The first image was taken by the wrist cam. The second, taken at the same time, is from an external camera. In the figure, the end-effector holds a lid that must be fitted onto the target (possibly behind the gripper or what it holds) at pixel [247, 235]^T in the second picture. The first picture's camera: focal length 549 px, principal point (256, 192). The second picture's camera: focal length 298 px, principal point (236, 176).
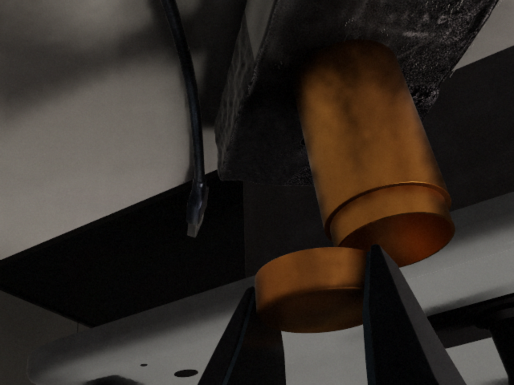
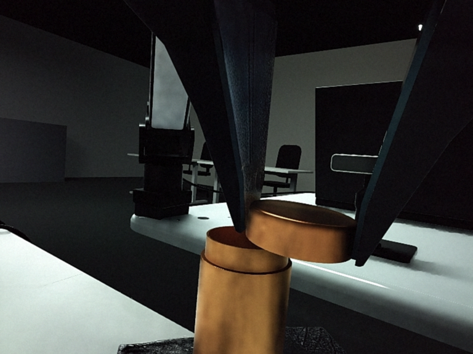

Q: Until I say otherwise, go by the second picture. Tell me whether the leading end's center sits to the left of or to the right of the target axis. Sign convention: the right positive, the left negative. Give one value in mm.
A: 16.7
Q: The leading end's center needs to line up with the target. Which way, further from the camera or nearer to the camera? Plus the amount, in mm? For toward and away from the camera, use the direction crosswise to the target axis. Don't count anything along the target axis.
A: Further, 12.1 mm
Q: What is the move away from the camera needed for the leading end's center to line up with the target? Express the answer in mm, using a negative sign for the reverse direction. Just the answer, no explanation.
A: 12.1
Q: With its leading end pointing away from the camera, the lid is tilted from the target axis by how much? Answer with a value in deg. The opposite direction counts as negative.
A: 1.4
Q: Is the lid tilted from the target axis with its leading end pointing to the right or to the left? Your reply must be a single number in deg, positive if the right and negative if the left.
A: -3.9
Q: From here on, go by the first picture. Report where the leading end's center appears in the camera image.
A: (318, 275)
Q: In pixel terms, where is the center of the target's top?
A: (394, 244)
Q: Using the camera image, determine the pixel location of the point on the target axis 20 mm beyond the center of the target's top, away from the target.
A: (417, 318)
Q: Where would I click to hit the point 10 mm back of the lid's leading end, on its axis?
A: (323, 312)
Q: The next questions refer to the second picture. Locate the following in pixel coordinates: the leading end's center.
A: (297, 242)
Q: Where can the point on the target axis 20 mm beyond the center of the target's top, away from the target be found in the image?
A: (252, 181)
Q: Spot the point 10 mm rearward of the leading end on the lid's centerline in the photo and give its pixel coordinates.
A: (302, 211)
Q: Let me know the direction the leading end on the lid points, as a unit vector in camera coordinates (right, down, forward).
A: [-0.15, 0.98, 0.10]
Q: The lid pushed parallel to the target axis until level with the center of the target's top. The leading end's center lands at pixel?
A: (296, 251)
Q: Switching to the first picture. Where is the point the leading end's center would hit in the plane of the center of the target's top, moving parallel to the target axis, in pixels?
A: (316, 264)
